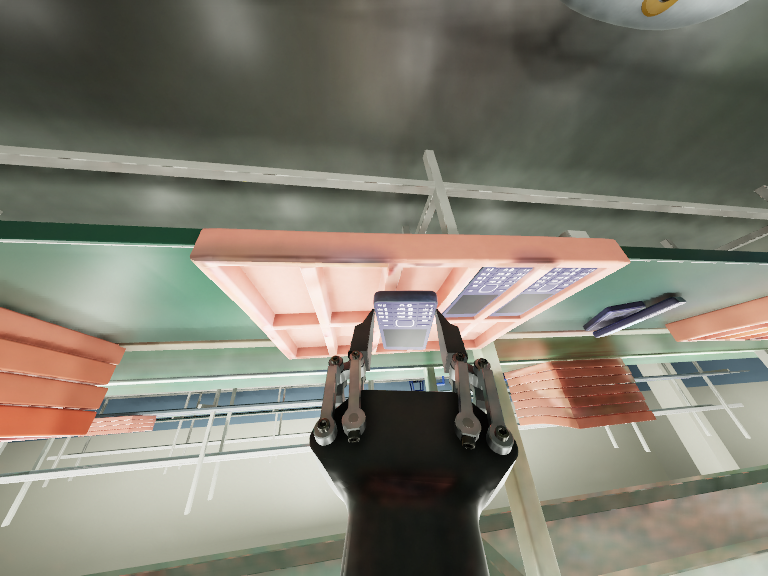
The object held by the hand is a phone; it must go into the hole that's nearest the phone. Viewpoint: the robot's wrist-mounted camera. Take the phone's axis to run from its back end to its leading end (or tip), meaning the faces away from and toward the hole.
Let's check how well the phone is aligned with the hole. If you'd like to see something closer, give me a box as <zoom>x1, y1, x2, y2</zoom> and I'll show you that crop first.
<zoom>280, 180, 500, 400</zoom>
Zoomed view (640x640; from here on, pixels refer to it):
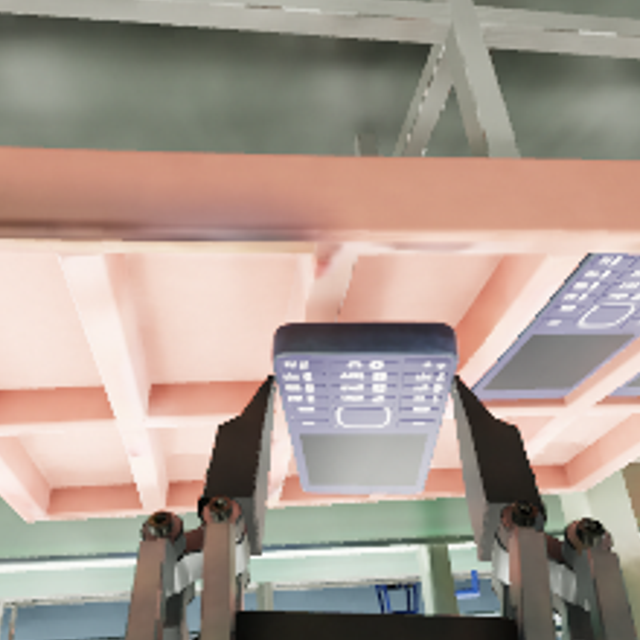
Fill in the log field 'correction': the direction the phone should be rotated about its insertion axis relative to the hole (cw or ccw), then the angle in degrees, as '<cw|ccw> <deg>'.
cw 11
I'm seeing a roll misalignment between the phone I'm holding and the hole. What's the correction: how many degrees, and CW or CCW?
11° CW
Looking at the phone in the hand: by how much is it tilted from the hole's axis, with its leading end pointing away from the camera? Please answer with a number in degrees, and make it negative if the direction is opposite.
4
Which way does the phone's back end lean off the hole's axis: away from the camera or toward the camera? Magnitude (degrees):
Toward, 4°
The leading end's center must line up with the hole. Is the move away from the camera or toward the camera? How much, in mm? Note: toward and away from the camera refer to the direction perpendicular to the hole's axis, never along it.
Hard to tell from this view: probably between 3.0 mm away and 15.0 mm away. A closer look or another angle would help.
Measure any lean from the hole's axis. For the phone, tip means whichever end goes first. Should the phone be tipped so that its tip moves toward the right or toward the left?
Its tip should move toward the left.
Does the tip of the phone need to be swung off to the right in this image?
No.
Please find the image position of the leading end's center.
(362, 407)
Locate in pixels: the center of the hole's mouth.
(400, 351)
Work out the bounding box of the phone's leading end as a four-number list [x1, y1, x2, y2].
[278, 316, 450, 465]
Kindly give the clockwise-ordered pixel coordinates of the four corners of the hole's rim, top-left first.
(356, 252), (554, 254), (427, 411), (301, 414)
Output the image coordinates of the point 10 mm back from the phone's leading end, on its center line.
(362, 432)
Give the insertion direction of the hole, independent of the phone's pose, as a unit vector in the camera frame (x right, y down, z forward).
[-0.07, -0.87, 0.48]
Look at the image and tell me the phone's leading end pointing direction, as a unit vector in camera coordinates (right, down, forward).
[0.03, -0.85, 0.53]
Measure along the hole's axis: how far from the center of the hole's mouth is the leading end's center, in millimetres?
23.2 mm
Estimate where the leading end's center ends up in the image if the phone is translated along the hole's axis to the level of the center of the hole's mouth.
(355, 352)
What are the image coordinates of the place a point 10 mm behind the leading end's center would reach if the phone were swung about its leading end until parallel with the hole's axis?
(365, 432)
